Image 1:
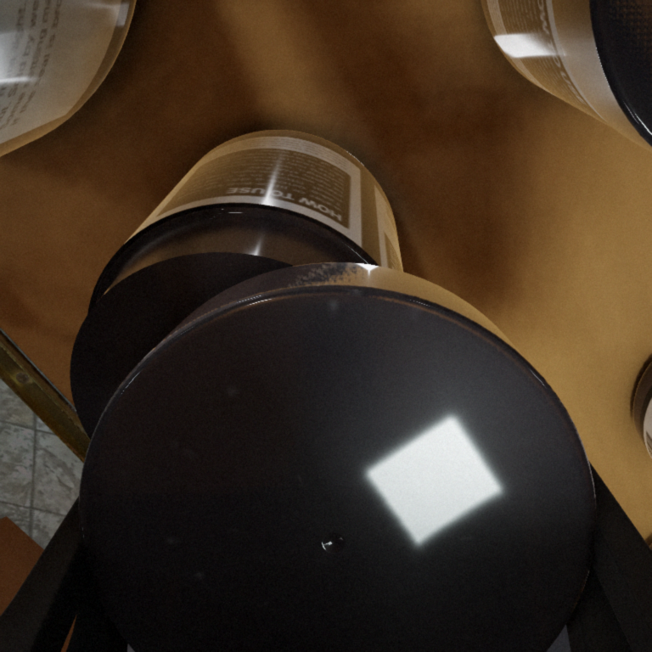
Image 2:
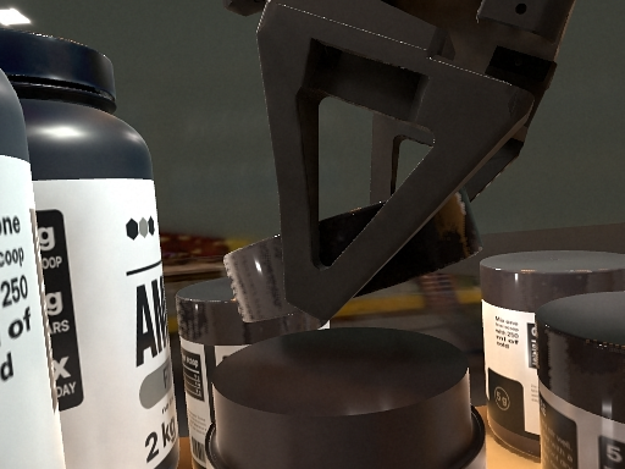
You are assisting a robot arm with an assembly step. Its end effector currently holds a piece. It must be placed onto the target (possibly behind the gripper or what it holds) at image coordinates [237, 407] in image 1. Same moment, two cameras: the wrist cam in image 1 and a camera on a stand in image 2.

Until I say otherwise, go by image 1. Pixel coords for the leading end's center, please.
(336, 473)

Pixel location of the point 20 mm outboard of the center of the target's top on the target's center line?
(221, 463)

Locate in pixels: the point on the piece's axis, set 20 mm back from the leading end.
(334, 528)

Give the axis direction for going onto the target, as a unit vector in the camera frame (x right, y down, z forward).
[0.05, -0.50, 0.87]

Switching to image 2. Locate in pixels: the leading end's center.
(360, 282)

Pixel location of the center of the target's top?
(338, 361)

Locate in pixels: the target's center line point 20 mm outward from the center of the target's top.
(334, 302)

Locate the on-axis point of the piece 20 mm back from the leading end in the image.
(344, 231)

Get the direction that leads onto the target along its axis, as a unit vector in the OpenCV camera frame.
[0.07, 0.99, 0.08]

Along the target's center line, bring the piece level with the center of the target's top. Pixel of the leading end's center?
(364, 339)

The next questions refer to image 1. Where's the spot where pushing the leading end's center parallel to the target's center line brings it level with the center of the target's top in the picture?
(338, 410)

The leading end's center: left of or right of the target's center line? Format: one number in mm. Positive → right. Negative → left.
+25.0

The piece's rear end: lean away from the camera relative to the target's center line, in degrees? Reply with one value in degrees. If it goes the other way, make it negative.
-14

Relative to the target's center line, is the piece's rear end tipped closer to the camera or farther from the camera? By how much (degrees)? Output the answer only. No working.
closer, 14°

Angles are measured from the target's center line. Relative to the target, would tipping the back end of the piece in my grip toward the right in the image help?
Yes

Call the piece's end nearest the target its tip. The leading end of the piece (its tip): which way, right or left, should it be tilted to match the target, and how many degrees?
Left, 2°

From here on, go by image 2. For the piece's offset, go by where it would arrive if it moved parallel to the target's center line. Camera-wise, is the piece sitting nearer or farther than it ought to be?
farther

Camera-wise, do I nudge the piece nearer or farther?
nearer
